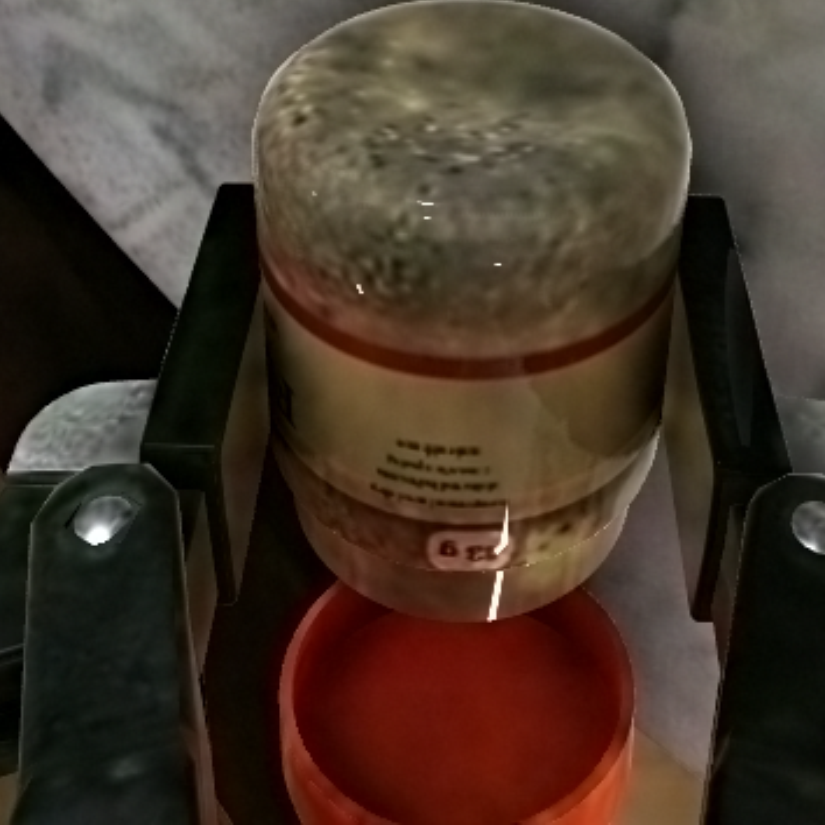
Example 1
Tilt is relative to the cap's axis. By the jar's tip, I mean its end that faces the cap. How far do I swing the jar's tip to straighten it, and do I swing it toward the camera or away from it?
7°, toward the camera
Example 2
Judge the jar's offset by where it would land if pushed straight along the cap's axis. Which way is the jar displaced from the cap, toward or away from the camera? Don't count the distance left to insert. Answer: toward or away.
away
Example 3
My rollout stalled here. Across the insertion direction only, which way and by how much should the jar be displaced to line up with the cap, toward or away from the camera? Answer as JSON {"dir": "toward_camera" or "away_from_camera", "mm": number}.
{"dir": "toward_camera", "mm": 2.3}
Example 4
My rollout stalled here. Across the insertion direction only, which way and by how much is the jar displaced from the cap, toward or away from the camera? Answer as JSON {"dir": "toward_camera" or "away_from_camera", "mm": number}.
{"dir": "away_from_camera", "mm": 2.3}
